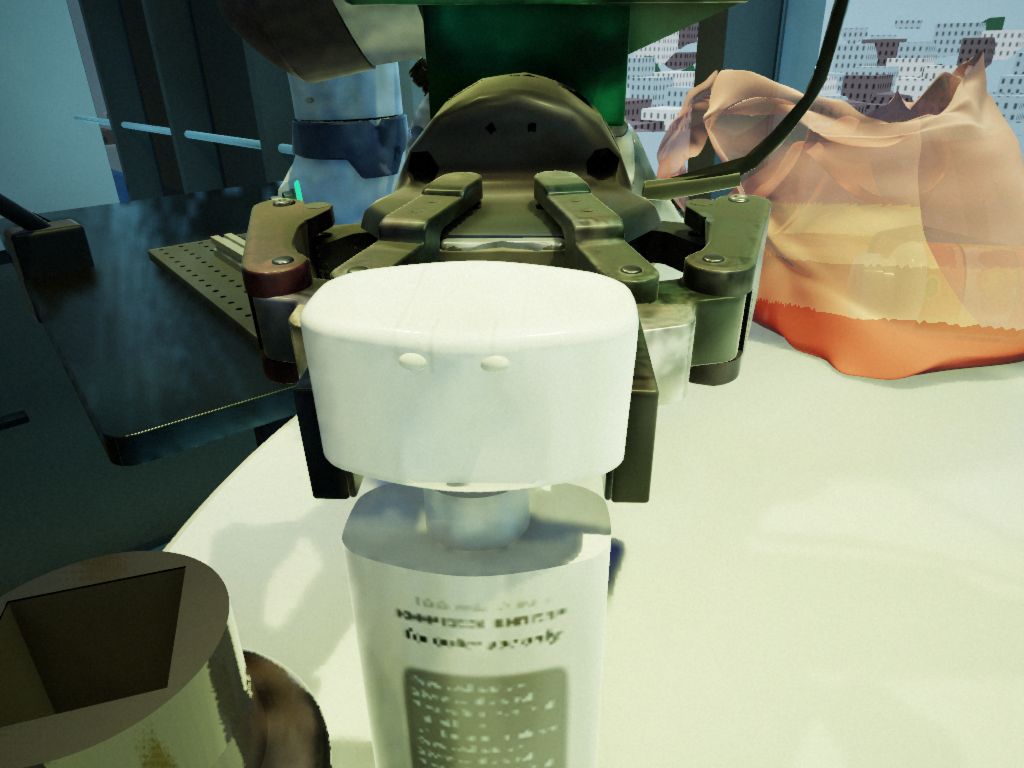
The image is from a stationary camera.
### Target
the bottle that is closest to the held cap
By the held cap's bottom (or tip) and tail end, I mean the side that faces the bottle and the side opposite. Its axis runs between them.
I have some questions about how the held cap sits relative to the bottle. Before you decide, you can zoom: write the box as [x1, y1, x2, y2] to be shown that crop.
[260, 180, 710, 630]
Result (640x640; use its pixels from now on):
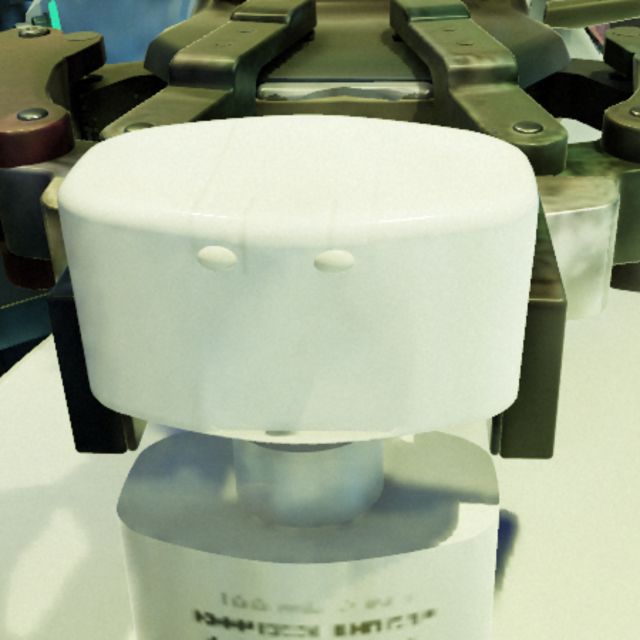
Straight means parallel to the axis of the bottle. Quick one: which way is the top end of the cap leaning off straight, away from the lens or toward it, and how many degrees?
Toward the lens, 3.1°
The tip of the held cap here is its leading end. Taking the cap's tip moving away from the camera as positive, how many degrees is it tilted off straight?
3.1°
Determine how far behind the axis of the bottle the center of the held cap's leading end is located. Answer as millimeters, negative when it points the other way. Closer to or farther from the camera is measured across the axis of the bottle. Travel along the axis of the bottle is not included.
-4.4
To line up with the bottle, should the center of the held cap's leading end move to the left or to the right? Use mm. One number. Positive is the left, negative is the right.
0.2
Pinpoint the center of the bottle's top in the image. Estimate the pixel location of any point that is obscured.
[306, 408]
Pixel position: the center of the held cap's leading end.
[306, 360]
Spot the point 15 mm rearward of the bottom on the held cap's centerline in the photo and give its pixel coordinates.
[302, 237]
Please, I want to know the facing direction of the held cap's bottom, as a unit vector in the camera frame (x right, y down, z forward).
[0.01, 0.88, 0.48]
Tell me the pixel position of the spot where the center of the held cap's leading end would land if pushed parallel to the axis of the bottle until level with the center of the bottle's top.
[309, 429]
